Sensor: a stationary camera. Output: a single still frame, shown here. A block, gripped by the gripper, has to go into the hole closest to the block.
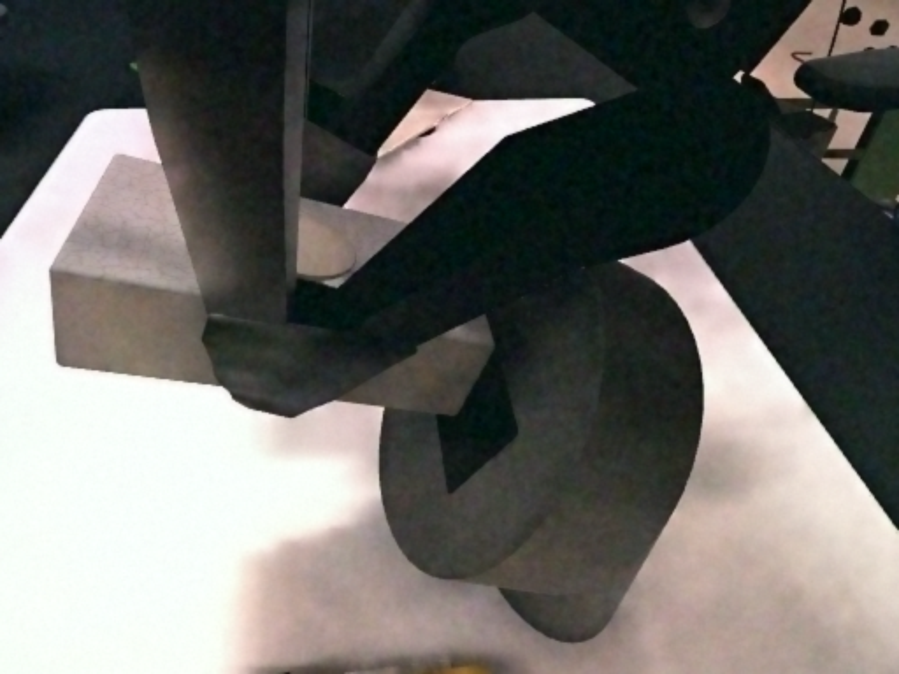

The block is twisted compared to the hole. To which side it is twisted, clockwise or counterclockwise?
Counterclockwise
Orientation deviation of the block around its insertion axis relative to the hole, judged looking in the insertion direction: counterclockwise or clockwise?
counterclockwise
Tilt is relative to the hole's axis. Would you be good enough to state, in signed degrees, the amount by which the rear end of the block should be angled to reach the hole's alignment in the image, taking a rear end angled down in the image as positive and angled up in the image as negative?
-10.2°
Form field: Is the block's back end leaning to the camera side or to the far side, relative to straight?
The back end leans 8.2° to the far side.
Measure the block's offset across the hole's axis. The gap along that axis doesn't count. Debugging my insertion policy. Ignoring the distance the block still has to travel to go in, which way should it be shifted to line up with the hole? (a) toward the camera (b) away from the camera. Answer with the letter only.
a
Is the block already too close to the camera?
No
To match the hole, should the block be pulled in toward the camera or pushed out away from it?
Pulled in
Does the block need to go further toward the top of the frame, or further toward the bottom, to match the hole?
Further toward the bottom
